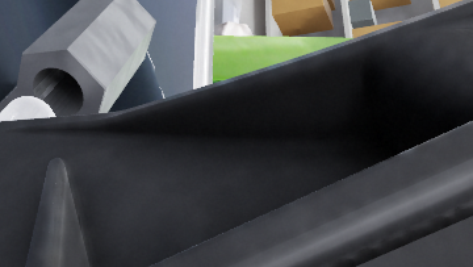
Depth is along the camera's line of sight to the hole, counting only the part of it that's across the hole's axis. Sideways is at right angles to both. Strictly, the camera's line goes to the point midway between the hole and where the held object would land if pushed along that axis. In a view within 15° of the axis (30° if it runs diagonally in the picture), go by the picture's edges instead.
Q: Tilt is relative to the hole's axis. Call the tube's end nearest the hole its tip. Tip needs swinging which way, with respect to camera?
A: Away from the camera.

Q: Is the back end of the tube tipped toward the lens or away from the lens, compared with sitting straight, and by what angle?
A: Away from the lens, 15.0°

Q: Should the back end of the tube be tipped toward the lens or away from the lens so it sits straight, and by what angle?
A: Toward the lens, 15.0°

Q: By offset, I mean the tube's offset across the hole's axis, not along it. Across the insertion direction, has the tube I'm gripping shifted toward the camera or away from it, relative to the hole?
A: It has shifted toward the camera.
